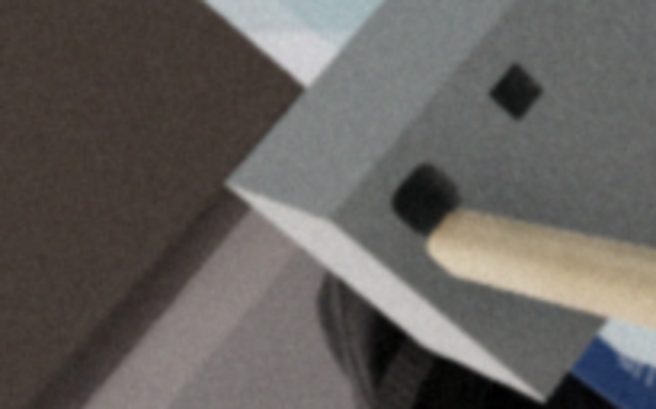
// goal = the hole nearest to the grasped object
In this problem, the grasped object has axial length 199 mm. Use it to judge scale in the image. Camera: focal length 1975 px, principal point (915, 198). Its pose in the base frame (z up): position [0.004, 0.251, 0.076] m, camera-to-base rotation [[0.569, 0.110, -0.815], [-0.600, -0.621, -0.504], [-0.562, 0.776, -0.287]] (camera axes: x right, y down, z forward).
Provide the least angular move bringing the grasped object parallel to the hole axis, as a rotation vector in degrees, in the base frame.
[0, -1, -3]
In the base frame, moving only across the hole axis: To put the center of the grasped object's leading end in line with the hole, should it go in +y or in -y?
-y
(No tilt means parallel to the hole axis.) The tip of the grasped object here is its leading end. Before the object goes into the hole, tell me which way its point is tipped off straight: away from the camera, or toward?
Away
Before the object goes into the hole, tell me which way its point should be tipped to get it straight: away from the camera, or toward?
Toward
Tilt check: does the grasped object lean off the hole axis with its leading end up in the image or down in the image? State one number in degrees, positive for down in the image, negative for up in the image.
2
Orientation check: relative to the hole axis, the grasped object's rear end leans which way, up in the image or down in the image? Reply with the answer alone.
Up
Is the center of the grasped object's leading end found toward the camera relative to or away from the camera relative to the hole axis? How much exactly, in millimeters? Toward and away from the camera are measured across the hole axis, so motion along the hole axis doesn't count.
Toward, 2.4 mm
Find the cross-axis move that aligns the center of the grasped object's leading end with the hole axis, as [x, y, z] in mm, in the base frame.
[0.0, -1.1, -3.8]
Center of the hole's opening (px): (427, 200)
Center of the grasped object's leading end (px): (458, 242)
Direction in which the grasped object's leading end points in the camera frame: [-0.55, -0.07, 0.83]
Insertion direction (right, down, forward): [-0.57, -0.11, 0.81]
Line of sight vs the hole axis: 22 degrees
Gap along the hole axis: 17.1 mm
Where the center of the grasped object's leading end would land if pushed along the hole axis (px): (396, 221)
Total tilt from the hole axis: 3 degrees
